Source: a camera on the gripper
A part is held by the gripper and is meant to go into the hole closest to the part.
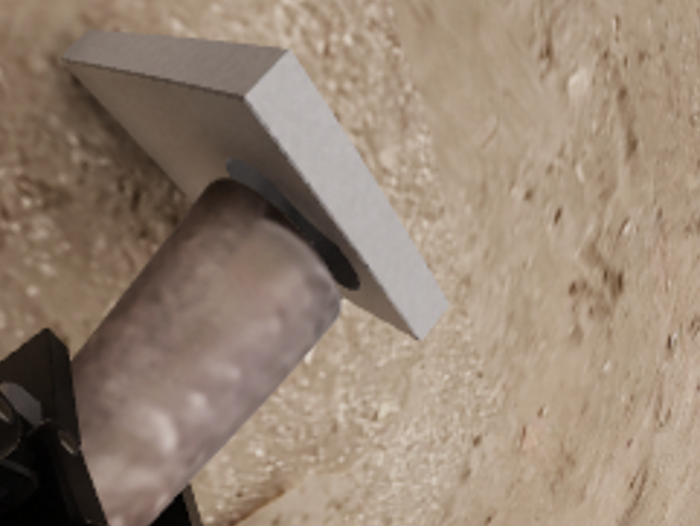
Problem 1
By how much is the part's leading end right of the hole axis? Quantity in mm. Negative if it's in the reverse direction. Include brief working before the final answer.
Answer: Leading end at (275, 251), hole at (293, 227)
Gap along the axis ≈ 9.4 mm
Pushed straight in, it lands at (296, 226)
Its miss has a component of 2.5 px right
Scale that way ≈ 3.55 px/mm
Offset = 2.5 / 3.55 = 0.7 mm
Final answer: 0.7
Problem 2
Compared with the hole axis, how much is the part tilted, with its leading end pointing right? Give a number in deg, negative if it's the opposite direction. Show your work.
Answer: Leading end at (275, 251)
50 mm back along its center line: (159, 390)
If it were straight, that would be at (157, 389)
The difference has a component of 2.4 px right
At about 3.79 px/mm, that's 2.4 / 3.79 = 0.6 mm
Its rear end leans asin(0.6 / 50) = 1° that way, so its leading end points left
Final answer: -1
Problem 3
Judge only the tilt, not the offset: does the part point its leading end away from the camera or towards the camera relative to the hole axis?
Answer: Away
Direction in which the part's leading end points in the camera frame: [0.61, -0.73, 0.31]
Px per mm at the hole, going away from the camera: 0.8
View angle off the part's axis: 68°
